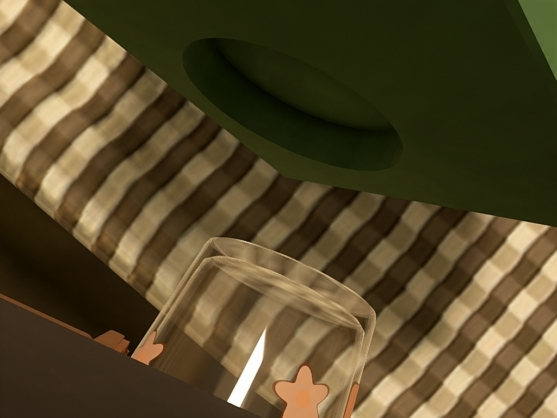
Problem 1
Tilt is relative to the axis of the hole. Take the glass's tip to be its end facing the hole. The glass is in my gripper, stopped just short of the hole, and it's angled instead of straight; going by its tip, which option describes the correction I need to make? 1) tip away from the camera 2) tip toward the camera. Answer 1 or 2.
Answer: 2
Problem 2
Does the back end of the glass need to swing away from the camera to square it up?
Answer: Yes
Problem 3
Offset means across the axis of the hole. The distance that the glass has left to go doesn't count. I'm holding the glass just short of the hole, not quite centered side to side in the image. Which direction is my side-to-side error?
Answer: Rightward.
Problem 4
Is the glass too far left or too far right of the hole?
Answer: right
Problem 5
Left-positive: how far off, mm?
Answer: -19.1 mm
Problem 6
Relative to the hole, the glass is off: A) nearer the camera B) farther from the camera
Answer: B
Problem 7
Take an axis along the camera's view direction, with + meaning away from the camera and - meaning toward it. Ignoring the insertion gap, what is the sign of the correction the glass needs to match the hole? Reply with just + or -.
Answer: -
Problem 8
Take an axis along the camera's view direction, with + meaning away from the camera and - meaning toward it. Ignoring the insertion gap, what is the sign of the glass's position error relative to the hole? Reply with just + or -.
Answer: +
